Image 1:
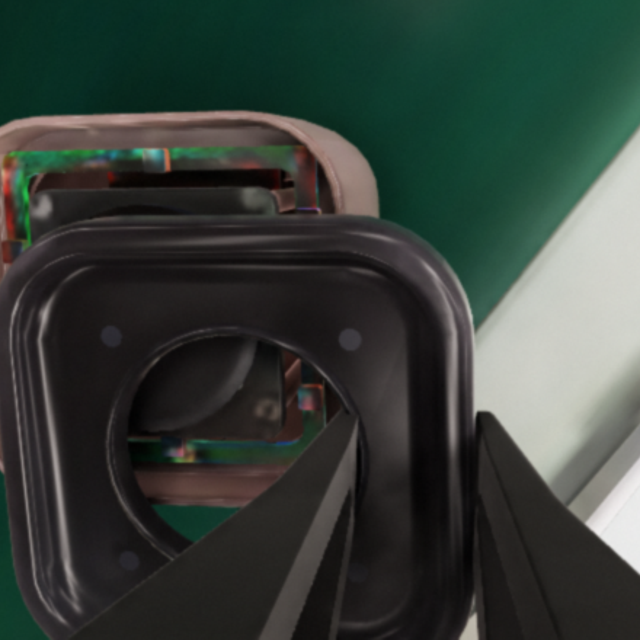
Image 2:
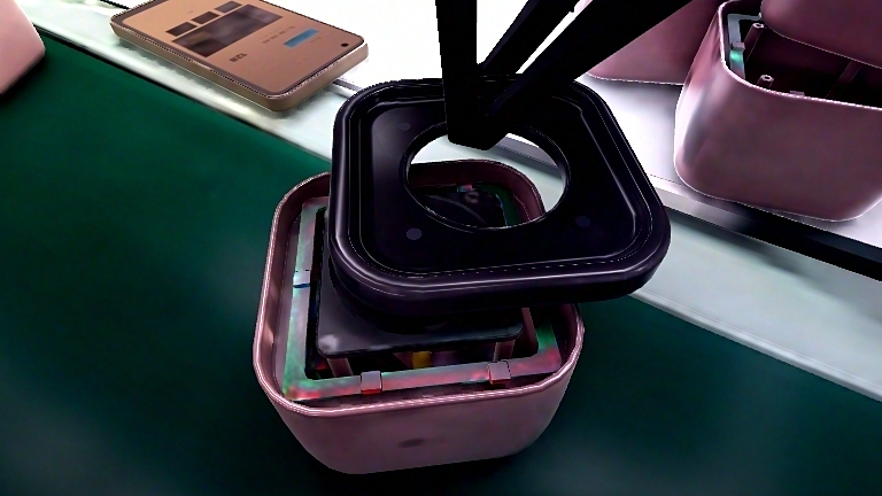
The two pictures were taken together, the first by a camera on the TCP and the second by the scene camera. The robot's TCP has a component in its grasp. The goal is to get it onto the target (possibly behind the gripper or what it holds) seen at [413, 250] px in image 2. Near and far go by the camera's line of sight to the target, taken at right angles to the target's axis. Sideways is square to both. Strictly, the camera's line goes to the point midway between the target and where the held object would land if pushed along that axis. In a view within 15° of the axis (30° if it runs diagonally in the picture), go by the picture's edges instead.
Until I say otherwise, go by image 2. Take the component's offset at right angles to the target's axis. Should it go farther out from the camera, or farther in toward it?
Farther in toward the camera, 24.0 mm.
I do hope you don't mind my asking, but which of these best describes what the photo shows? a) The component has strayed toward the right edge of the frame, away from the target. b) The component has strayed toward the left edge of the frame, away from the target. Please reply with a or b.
a
